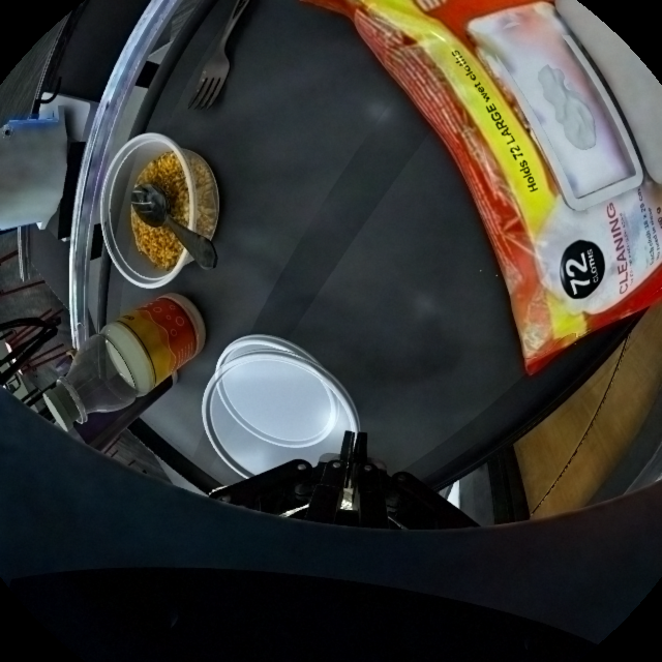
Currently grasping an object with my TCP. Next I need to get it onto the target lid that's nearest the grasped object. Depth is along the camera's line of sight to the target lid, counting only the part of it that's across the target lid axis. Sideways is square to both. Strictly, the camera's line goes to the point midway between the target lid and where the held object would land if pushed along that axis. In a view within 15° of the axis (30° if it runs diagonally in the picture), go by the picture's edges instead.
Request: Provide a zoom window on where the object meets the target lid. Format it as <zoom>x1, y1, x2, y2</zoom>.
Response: <zoom>140, 230, 500, 590</zoom>
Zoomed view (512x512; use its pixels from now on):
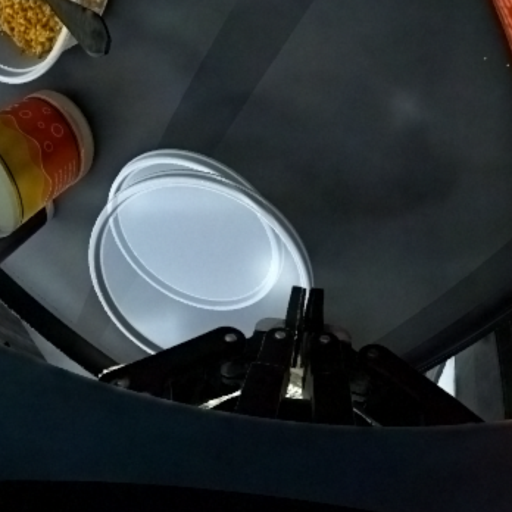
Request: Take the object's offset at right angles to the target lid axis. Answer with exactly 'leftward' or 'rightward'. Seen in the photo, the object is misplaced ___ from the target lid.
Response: rightward
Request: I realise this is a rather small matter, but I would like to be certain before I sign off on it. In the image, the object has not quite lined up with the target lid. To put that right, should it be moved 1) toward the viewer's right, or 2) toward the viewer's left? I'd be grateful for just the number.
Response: 2
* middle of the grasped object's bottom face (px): (195, 281)
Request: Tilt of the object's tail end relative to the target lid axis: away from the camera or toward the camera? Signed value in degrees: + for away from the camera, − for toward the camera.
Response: -15
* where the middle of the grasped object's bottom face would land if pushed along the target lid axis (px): (221, 238)
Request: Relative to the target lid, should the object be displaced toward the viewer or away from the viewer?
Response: Away from the viewer
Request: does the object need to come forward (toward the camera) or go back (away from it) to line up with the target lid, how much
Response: back, 20.3 mm
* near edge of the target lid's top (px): (227, 178)
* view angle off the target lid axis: 48°
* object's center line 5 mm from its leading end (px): (193, 286)
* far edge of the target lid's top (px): (158, 289)
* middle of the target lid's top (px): (186, 243)
